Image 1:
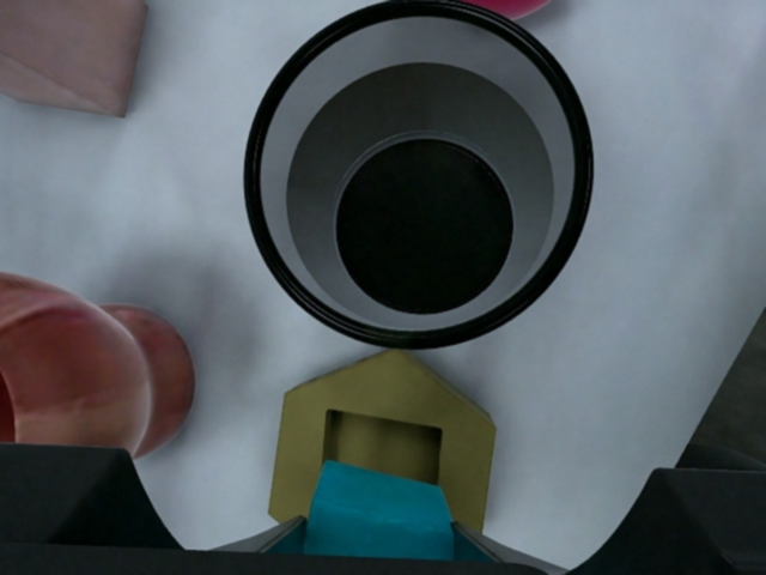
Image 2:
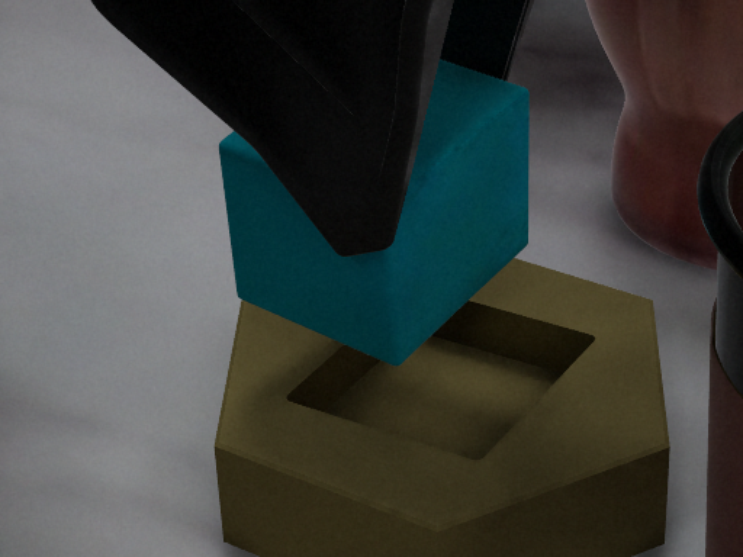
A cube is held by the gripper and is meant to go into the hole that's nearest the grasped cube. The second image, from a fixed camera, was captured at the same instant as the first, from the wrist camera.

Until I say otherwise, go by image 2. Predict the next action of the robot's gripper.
Tilt the cube's tail end 2.5° right and 8.3° away from the camera, pivoting on its leading end. Turn it 6.3° counterclockwise, as seen from its tail end. Shift the cube 1.13 cm right and 0.50 cm towards the camera. Then guide it straight in.
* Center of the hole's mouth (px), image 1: [379, 472]
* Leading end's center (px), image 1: [373, 526]
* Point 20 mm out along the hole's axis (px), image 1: [372, 492]
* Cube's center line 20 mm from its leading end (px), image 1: [374, 554]
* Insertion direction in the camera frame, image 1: [0.11, 0.03, 0.99]
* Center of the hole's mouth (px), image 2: [443, 367]
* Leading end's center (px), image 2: [384, 272]
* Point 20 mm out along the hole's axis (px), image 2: [441, 285]
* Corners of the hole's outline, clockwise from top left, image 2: [283, 398], [415, 279], [597, 337], [474, 467]
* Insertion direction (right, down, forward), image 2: [0.04, 0.84, 0.55]
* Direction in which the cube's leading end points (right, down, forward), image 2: [0.08, 0.75, 0.66]
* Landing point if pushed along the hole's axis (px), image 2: [387, 354]
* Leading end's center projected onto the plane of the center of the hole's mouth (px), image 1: [379, 503]
